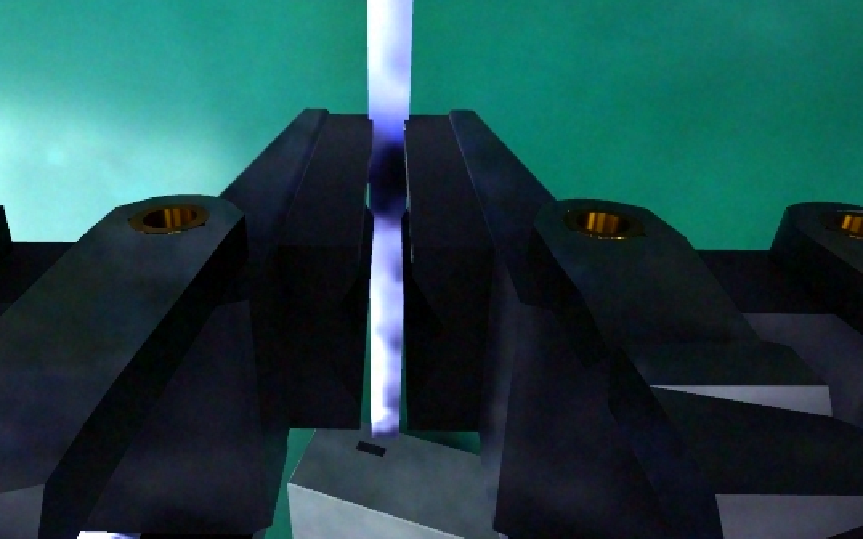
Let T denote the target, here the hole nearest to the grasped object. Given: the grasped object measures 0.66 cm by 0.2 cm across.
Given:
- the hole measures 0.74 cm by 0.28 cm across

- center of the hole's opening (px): [371, 448]
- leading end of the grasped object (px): [385, 434]
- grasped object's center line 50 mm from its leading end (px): [387, 271]
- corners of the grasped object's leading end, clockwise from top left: [372, 430], [399, 431], [399, 438], [371, 437]
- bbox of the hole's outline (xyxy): [355, 440, 386, 457]
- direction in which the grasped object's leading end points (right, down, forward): [0.00, 0.80, 0.59]
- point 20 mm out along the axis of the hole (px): [372, 396]
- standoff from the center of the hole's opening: 10.9 mm
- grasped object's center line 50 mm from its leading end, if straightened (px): [393, 271]
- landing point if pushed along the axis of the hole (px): [384, 461]

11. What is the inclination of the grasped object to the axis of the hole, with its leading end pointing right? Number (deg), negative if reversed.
1

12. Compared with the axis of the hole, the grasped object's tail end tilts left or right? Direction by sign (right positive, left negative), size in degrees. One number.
-1

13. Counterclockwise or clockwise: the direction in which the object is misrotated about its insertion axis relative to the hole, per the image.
counterclockwise

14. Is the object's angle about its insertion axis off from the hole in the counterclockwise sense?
Yes.

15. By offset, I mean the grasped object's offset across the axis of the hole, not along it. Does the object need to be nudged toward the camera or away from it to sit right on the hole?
Away from it

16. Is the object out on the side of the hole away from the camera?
No
